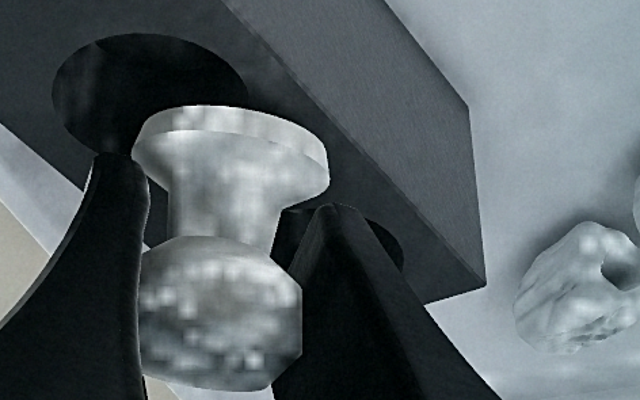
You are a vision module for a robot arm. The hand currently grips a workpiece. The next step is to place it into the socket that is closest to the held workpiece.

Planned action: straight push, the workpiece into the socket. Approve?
Not yet. Swing the workpiece's rear end 3 deg to the right and 19 deg nearer to the camera, pivoting on its leading end. Shift the workpiece 12.2 mm to the left and 0.8 mm nearer to the camera. Then push it straight in.
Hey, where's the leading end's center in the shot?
(233, 143)
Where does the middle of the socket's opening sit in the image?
(150, 104)
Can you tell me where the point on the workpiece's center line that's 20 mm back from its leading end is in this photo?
(213, 280)
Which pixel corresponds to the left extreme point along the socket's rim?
(51, 94)
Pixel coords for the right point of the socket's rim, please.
(250, 114)
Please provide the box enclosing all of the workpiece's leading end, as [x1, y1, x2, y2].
[140, 104, 328, 177]
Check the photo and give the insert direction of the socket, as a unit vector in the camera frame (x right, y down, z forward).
[0.08, -0.75, 0.66]
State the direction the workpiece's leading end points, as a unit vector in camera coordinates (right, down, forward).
[0.15, -0.92, 0.37]
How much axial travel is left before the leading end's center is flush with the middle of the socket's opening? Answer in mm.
5.0 mm
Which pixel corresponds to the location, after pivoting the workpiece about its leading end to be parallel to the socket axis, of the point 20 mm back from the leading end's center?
(225, 260)
